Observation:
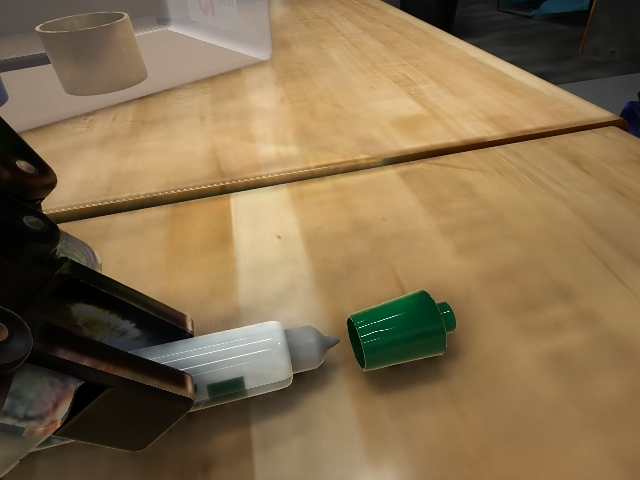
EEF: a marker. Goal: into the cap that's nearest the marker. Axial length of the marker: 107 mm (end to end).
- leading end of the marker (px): (339, 339)
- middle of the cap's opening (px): (355, 342)
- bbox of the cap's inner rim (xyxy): [347, 317, 365, 368]
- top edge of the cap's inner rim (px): (348, 317)
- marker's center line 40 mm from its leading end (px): (189, 374)
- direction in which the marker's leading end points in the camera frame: [0.96, -0.16, 0.23]
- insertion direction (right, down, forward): [0.96, -0.23, 0.17]
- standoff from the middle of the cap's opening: 3.3 mm
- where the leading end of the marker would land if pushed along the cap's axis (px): (350, 336)
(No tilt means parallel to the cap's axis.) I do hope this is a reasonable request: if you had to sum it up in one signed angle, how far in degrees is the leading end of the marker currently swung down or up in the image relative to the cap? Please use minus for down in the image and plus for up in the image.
-2.8°
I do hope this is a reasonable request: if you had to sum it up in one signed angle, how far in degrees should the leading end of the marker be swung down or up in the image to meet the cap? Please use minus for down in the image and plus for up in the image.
+2.8°
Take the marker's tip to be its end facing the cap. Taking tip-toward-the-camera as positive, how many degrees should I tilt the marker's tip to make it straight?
4.2 degrees
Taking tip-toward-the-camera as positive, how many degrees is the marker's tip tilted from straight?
-4.2 degrees
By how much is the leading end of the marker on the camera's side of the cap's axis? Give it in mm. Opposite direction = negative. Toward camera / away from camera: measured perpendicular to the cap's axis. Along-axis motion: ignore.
-4.4
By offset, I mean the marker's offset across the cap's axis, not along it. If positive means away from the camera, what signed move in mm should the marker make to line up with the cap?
-4.4 mm
